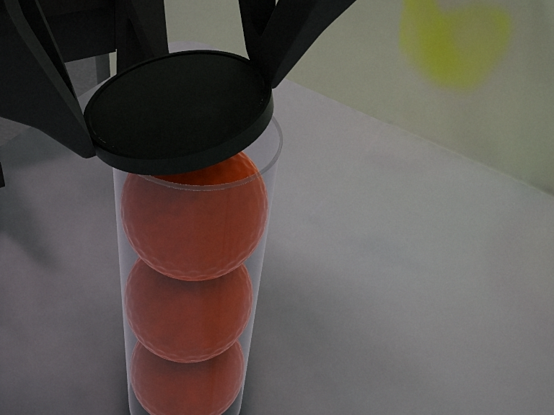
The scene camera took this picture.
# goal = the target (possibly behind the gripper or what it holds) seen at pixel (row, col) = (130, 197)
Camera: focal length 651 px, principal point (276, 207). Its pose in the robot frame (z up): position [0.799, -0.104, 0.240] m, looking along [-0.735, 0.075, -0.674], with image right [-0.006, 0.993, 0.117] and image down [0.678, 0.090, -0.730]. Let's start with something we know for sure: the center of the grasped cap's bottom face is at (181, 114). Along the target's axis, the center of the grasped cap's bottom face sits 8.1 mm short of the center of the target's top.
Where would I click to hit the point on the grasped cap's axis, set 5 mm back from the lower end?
(176, 98)
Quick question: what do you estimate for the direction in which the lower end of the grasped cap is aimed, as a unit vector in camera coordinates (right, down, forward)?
[0.12, 0.73, 0.68]
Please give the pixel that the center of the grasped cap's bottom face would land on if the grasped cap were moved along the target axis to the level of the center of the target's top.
(180, 140)
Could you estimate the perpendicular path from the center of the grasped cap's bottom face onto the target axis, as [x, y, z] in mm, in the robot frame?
[-5.2, 3.9, 0.0]
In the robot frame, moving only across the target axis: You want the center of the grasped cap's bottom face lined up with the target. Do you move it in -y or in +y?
+y
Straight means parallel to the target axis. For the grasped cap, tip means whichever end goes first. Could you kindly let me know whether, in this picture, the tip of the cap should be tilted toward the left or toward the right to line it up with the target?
The tip should be tilted toward the left.
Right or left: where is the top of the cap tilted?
left
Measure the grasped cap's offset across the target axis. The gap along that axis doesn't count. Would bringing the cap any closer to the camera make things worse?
Yes
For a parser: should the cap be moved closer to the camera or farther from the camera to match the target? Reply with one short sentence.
It should be moved farther from the camera.
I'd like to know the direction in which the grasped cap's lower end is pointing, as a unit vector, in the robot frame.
[-0.01, 0.23, -0.97]
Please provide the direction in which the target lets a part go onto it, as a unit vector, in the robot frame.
[0.00, 0.00, -1.00]
